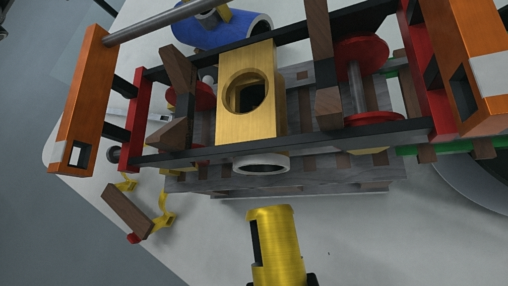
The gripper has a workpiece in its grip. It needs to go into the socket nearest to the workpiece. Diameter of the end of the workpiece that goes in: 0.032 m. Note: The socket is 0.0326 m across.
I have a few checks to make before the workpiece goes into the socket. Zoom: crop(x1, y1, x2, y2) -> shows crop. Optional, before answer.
crop(180, 116, 350, 286)
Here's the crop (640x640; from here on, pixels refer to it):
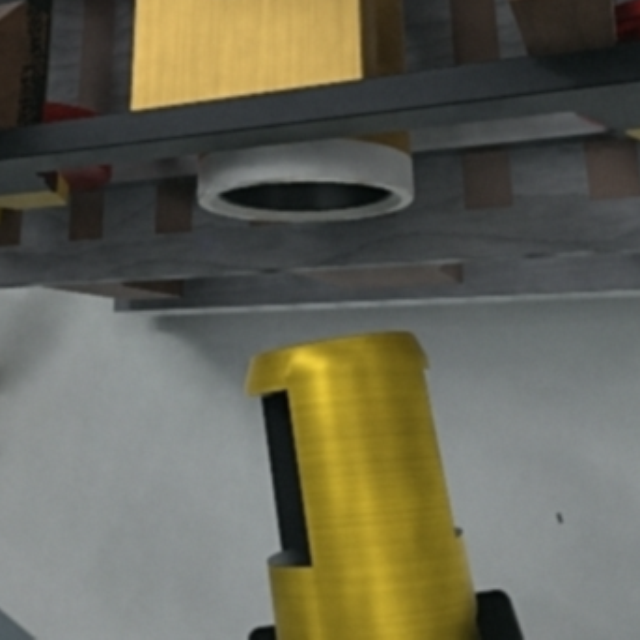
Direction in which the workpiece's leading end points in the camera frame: [-0.15, -0.93, 0.34]
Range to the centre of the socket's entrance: 16.5 cm
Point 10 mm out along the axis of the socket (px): (305, 254)
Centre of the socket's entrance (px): (304, 200)
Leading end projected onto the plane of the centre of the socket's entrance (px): (327, 194)
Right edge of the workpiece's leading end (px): (415, 332)
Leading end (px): (331, 345)
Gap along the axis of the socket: 26.6 mm
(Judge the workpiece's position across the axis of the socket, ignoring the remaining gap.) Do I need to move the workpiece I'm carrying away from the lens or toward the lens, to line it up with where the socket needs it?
I need to move it away from the lens.
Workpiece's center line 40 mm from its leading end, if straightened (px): (340, 603)
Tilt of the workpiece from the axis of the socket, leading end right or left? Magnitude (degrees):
Left, 7.7°
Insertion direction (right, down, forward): [-0.01, -0.95, 0.30]
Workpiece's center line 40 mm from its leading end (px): (374, 603)
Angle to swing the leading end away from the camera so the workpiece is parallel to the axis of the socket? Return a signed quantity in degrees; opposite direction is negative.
-2.7
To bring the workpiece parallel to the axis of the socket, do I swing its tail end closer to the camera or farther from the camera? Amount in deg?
Farther, 2.7°
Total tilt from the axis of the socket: 8.2°
